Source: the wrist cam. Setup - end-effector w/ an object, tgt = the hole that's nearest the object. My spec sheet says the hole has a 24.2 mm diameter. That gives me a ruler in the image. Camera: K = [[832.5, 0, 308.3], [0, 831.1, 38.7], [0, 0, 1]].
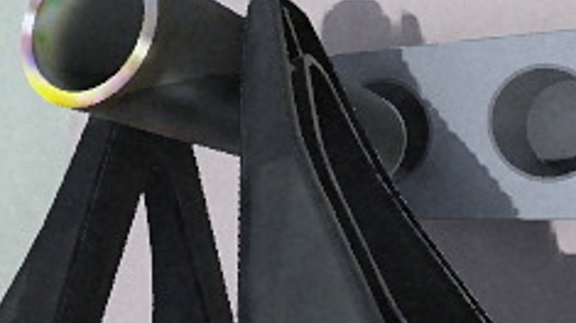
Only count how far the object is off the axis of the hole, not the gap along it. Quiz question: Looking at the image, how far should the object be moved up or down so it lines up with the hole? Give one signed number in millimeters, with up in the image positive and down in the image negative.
+2.5 mm

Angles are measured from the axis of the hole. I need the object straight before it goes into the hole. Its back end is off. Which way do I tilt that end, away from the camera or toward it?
Away from the camera.

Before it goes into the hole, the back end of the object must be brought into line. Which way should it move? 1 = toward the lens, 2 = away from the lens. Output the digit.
2

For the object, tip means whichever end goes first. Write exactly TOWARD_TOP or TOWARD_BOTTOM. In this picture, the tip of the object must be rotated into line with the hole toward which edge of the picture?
TOWARD_TOP

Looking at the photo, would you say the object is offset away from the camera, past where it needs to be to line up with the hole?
Yes

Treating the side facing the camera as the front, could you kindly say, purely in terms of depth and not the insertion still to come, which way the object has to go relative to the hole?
Toward the front

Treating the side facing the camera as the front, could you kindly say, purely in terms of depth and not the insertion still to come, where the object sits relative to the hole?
Behind it
